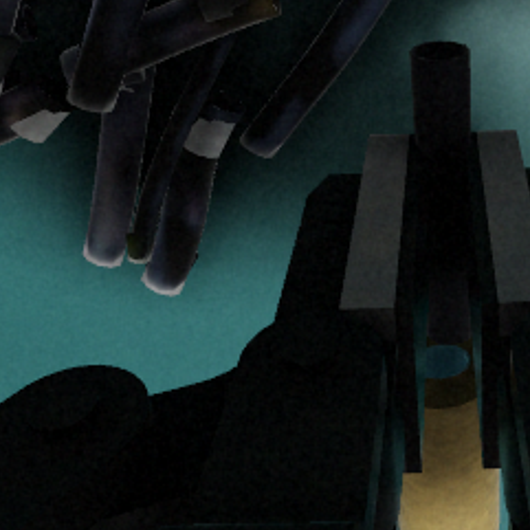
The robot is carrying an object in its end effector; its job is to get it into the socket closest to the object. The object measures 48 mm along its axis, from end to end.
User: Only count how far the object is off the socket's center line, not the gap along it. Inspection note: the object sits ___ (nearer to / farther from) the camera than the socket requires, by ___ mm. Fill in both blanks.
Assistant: Nearer to, 2.2 mm

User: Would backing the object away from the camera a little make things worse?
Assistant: No

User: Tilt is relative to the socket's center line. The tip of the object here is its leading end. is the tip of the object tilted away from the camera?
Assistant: yes

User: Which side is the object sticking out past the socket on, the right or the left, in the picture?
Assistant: right
